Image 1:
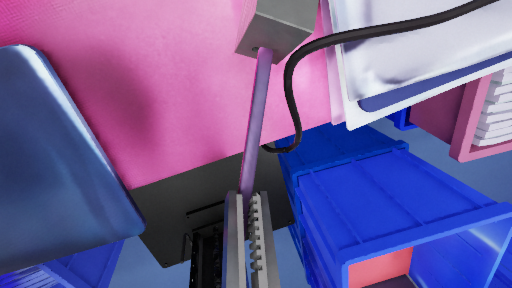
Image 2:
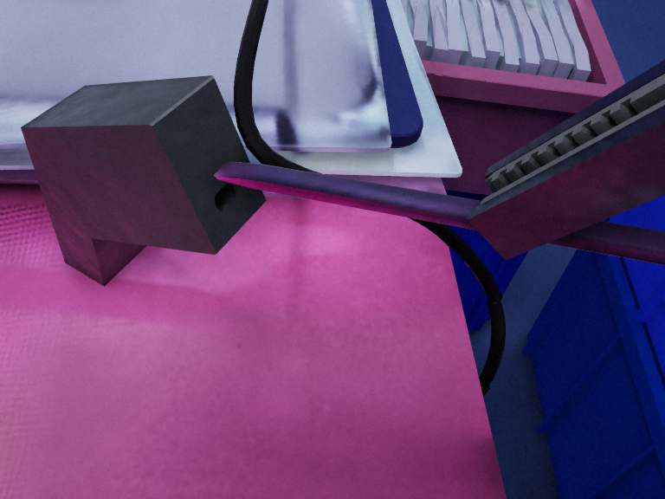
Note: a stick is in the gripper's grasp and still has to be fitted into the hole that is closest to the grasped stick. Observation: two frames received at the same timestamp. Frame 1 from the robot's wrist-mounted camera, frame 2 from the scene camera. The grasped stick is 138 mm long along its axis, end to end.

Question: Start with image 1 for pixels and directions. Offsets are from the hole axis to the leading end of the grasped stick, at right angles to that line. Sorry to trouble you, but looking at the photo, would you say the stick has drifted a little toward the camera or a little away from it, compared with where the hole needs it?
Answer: toward
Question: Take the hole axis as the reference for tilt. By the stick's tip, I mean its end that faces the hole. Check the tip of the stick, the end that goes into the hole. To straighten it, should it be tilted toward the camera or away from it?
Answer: Away from it
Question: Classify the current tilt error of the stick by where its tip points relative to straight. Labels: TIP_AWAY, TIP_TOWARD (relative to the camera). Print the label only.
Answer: TIP_TOWARD
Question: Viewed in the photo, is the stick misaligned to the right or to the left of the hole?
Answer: Right
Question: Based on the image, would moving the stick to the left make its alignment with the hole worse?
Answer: No
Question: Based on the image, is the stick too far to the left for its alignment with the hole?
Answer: No
